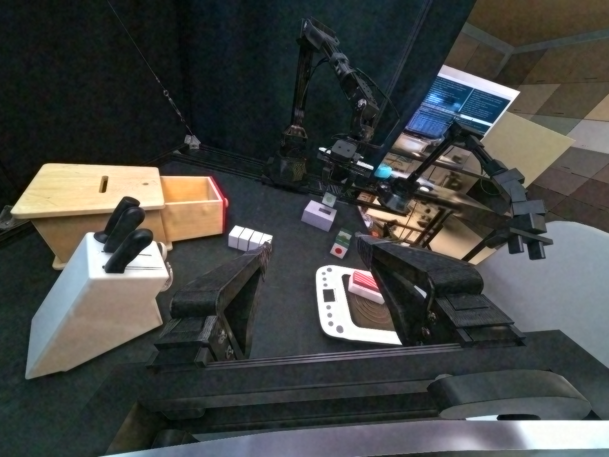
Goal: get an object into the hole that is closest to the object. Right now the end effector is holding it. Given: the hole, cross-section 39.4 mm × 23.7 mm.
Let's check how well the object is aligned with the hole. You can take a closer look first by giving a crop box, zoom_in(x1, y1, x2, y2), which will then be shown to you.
zoom_in(280, 150, 380, 250)
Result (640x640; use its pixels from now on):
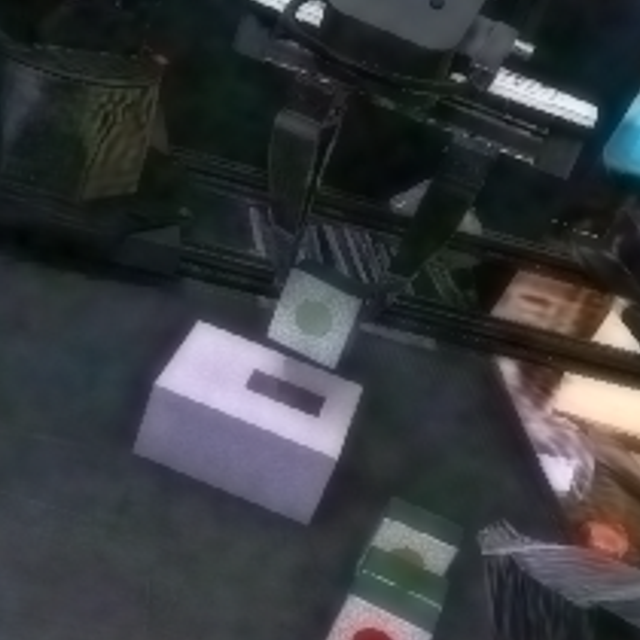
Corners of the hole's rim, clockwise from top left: (254, 368), (326, 397), (317, 418), (243, 387)
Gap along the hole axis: 29.0 mm
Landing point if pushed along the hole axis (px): (286, 396)
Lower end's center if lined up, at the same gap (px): (305, 343)

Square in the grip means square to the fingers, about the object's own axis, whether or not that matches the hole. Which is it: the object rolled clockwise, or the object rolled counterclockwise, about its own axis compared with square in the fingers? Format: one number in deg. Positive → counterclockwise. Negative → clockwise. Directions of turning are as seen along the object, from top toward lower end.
-4

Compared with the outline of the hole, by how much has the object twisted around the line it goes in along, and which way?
Clockwise, 9°.

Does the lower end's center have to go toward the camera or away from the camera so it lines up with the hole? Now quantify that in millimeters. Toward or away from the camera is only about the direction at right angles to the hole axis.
Can't tell exactly from this view: somewhere between 6.0 mm toward and 8.0 mm away. I'd look again from closer, or from another side.
